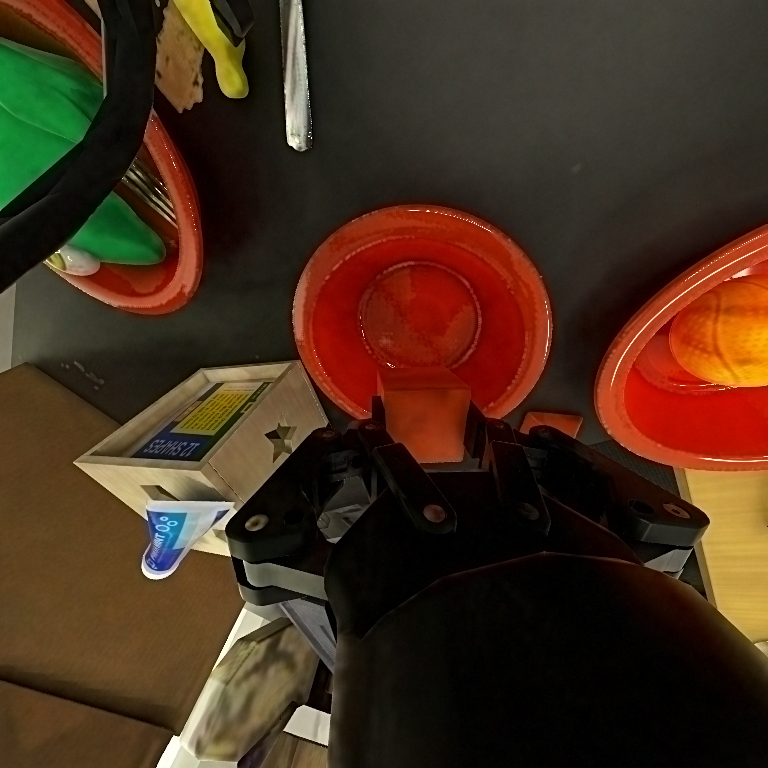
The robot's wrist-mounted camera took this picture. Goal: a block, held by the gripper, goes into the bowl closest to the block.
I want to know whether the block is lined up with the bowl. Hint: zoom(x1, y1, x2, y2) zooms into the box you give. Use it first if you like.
zoom(230, 150, 630, 550)
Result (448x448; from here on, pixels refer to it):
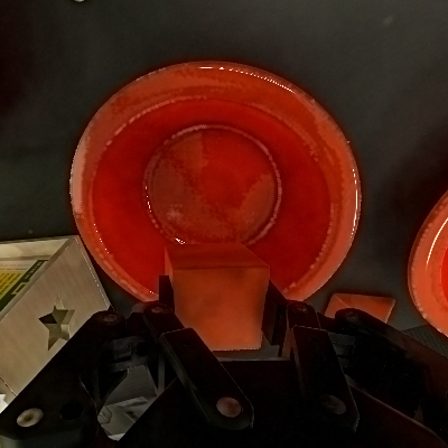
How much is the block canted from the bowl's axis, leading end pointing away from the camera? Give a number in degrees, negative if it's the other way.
19
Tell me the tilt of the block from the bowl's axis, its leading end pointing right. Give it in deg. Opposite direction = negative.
-13
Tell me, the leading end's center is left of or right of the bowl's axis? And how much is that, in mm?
Right, 9.6 mm
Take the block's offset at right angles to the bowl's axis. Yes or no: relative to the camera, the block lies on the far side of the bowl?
Yes
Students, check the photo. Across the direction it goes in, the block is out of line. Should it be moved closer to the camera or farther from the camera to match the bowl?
Closer
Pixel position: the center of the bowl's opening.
(199, 229)
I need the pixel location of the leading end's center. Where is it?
(202, 278)
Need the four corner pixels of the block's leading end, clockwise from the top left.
(164, 243), (241, 241), (235, 310), (165, 312)
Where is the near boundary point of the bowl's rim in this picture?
(230, 99)
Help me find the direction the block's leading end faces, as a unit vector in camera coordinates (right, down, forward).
[-0.05, -0.37, 0.93]
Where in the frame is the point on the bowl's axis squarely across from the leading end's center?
(194, 245)
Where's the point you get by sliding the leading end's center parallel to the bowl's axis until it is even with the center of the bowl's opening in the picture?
(206, 260)
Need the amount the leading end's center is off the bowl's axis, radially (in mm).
25.0 mm
